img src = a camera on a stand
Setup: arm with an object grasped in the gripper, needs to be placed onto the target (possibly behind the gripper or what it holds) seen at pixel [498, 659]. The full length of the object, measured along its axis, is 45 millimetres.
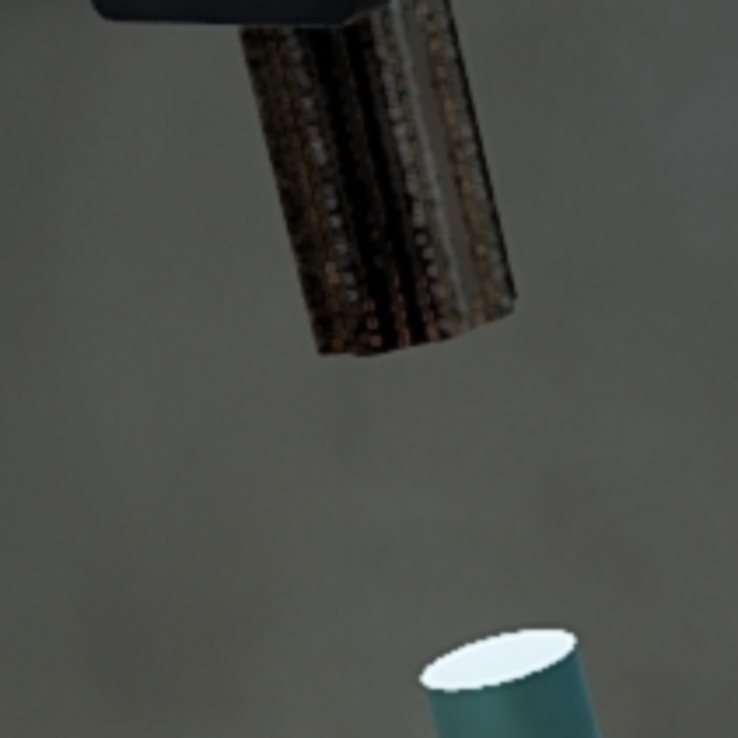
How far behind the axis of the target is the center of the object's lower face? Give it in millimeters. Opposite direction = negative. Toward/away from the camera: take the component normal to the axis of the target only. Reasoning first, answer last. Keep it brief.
Bottom at (417, 324), target at (498, 659)
Gap along the axis ≈ 25.0 mm
Pushed straight on, it lands at (502, 644)
Its miss has a component of 13.5 px away from the viewer
Scale that way ≈ 3.8 px/mm
Offset = 13.5 / 3.8 = 3.6 mm
Answer: 3.6

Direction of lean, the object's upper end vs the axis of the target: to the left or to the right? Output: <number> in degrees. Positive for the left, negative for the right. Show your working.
Bottom at (417, 324)
20 mm back along its center line: (353, 52)
If it were straight, that would be at (346, 53)
The difference has a component of 7.3 px to the right
At about 14.1 px/mm, that's 7.3 / 14.1 = 0.5 mm
Its upper end leans asin(0.5 / 20) = 1° that way, so its bottom points to the left
Answer: -1
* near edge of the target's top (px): (504, 682)
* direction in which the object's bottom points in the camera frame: [0.22, 0.91, 0.36]
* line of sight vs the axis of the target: 73°
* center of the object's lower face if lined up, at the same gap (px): (412, 336)
